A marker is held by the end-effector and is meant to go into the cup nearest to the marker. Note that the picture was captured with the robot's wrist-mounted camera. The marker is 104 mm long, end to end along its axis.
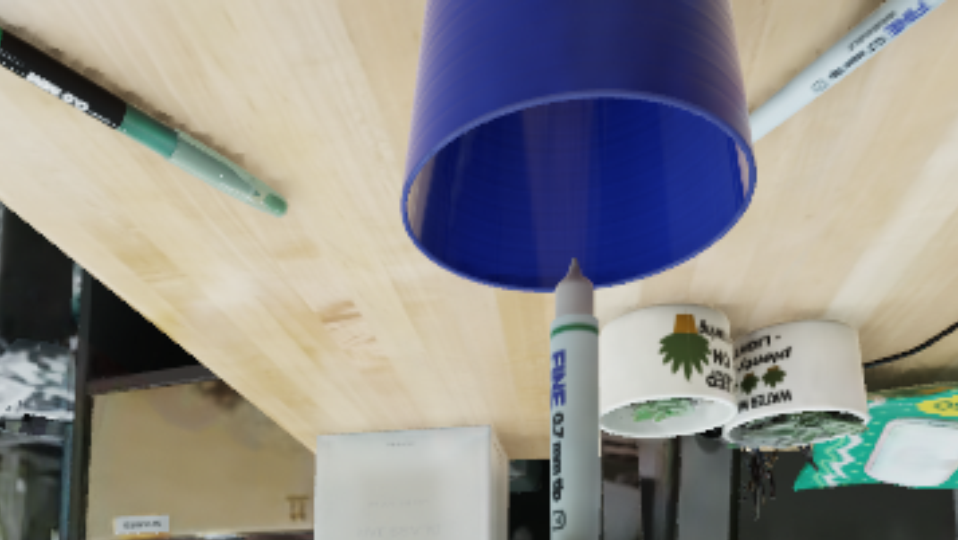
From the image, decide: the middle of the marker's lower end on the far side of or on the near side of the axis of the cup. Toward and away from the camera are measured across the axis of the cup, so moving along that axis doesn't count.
near side
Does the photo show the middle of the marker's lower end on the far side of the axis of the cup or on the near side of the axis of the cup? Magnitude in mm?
12 mm to the near side
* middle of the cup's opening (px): [571, 214]
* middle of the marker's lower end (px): [574, 258]
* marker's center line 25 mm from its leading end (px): [574, 368]
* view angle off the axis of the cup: 60 degrees
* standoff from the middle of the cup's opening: 17 mm
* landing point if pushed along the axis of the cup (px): [573, 185]
